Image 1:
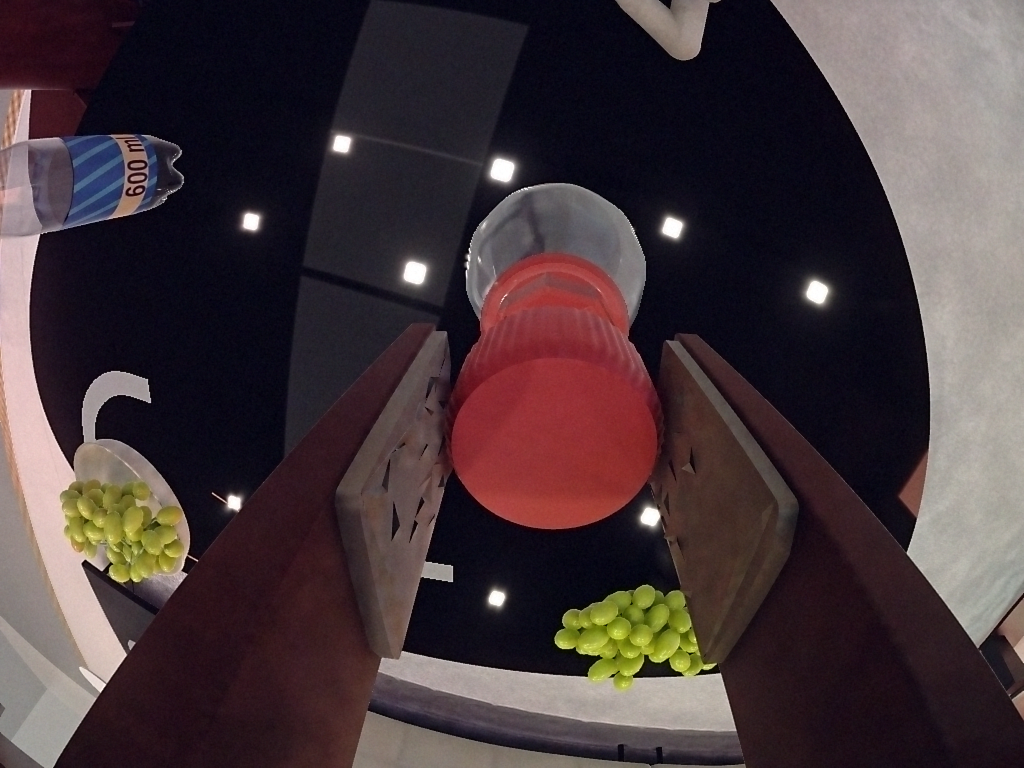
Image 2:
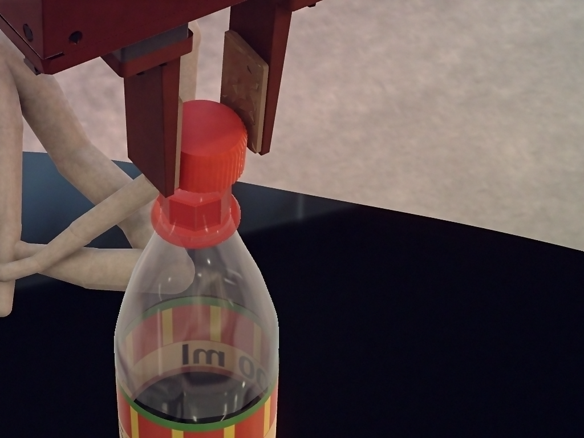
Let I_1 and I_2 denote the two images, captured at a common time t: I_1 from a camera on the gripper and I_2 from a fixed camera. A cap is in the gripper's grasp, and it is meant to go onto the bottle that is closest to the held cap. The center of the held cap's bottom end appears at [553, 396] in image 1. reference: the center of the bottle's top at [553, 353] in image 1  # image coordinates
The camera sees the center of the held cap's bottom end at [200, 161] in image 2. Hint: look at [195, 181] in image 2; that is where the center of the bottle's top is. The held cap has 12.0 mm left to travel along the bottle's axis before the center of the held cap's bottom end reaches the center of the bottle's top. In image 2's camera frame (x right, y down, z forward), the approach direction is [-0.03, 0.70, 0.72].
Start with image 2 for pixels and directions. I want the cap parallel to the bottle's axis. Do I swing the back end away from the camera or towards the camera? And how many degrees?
Away, 1.5°

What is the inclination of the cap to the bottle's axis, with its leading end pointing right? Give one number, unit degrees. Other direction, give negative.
-2.7

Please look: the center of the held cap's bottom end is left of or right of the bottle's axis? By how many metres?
Right, 0.002 m

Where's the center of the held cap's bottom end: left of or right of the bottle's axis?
Right

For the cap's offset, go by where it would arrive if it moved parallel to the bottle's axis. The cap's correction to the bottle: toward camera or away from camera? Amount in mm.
Away from camera, 2 mm.
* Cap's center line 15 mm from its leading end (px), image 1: [554, 449]
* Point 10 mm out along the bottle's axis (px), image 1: [553, 374]
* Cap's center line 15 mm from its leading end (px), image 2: [202, 129]
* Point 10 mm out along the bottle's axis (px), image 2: [195, 160]
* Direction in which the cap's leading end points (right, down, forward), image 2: [-0.08, 0.68, 0.73]
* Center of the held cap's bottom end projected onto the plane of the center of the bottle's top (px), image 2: [200, 186]
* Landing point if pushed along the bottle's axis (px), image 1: [554, 369]

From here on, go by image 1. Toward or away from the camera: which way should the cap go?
Toward the camera

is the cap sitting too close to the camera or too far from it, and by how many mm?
too far from the camera, 3 mm
